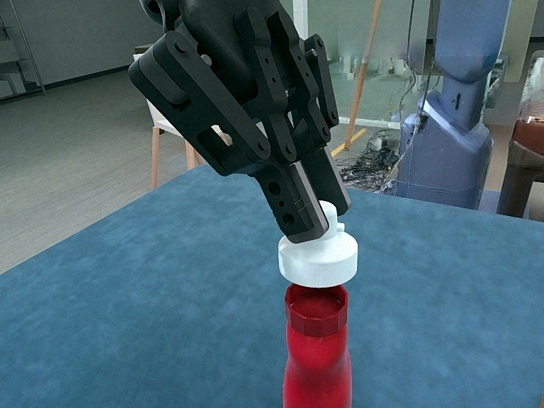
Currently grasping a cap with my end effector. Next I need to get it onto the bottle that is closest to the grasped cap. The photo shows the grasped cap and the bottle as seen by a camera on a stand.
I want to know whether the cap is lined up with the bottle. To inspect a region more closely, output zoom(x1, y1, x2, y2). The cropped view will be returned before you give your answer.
zoom(260, 220, 390, 350)
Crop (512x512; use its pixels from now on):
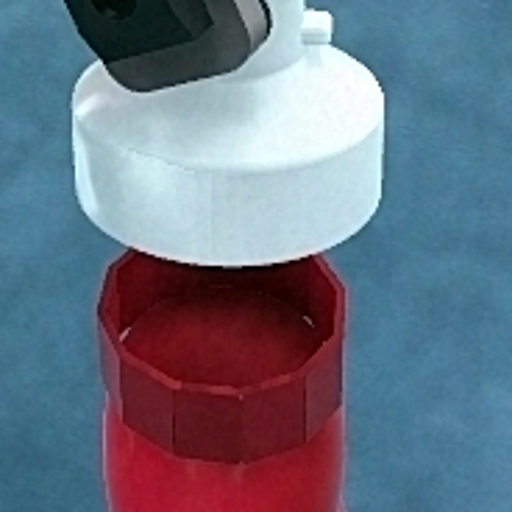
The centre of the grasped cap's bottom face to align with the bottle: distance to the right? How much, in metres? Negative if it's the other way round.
-0.001
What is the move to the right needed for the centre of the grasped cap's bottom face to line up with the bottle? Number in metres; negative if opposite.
-0.001
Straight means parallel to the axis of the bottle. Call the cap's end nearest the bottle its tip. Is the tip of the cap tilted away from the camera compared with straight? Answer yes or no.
no
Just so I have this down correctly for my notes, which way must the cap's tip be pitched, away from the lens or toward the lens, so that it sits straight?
Away
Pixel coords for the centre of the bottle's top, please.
(221, 299)
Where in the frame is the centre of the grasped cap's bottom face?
(226, 184)
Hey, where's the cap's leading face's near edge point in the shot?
(230, 269)
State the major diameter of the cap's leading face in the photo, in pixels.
304 px
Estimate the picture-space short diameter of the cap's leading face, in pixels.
154 px
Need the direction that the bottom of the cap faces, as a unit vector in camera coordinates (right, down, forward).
[0.05, 0.94, 0.35]
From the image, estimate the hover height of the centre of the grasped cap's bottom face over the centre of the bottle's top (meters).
0.020 m
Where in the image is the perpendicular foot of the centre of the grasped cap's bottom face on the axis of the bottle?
(217, 191)
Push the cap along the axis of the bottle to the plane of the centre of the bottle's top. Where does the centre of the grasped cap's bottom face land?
(229, 292)
